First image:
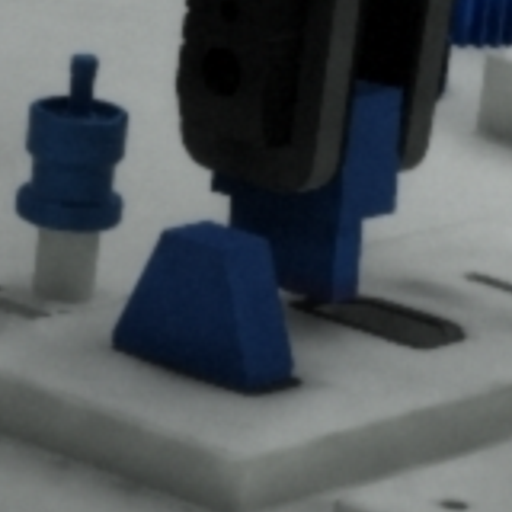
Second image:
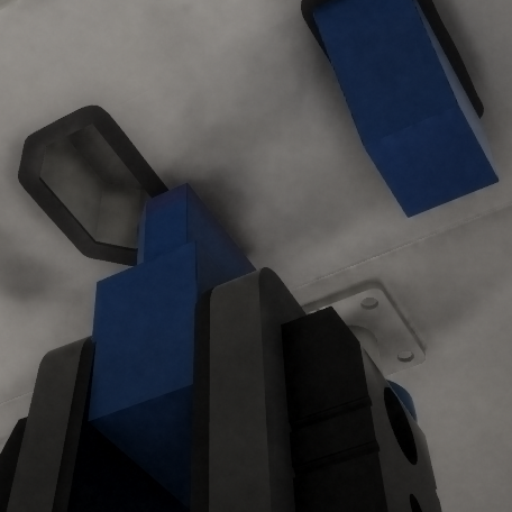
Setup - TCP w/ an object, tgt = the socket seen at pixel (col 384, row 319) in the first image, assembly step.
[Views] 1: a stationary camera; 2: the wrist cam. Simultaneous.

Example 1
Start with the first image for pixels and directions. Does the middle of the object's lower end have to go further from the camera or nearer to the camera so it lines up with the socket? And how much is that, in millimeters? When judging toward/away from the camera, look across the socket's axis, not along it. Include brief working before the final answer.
The first image: leading end at x=296, y=285, socket at x=384, y=319
The second image: leading end at x=197, y=243, socket at x=102, y=196
Let g be the gap along the axis, d the offset away from the first image's camera, and s the offset to the right in the first image
s ≈ -11.9 mm
In the first image it looks 2.8 mm out along the axis: 0.96 g + 0.28 d = 2.8
In the second image it looks 3.9 mm out along the axis: 0.65 g + 0.74 d - 0.19 s = 3.9
Solving: g = 3.1 mm, d = -0.5 mm
=> 0.5 mm further
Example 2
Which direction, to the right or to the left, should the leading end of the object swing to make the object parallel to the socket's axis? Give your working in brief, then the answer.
Leading end at x=296, y=285
10 mm back along its center line: x=302, y=210
If it were straight, that would be at x=305, y=211
The difference has a component of 3.3 px to the left
At about 7.75 px/mm, that's 3.3 / 7.75 = 0.4 mm
Its back end leans asin(0.4 / 10) = 2° that way, so its leading end points to the right
=> left
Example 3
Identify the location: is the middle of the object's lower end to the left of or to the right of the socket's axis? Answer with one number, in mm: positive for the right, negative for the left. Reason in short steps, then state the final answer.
Leading end at x=296, y=285, socket at x=384, y=319
Gap along the axis ≈ 3.1 mm
Pushed straight in, it lands at x=293, y=308
Its miss has a component of 91.6 px to the left
Scale that way ≈ 7.71 px/mm
Offset = 91.6 / 7.71 = 11.9 mm
=> -11.9
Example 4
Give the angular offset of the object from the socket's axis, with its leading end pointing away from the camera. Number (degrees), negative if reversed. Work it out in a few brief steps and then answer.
If it were straight, the object would be seen about 74° from end-on
It's seen about 77° from end-on
Its back end leans 77 - 74 = 3° further from the camera, so its leading end points nearer to the camera
=> -3
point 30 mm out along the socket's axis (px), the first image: x=412, y=96
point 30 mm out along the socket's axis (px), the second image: x=72, y=413
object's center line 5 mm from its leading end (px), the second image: x=197, y=276
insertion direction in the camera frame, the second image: [0.03, -0.57, 0.82]
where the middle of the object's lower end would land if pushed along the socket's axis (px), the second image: x=197, y=225
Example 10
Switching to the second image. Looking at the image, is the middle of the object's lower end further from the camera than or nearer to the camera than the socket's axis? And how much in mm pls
3.5 mm further
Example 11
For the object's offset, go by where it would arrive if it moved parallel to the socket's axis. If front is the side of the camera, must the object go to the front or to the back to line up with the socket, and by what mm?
To the front, 3.5 mm.
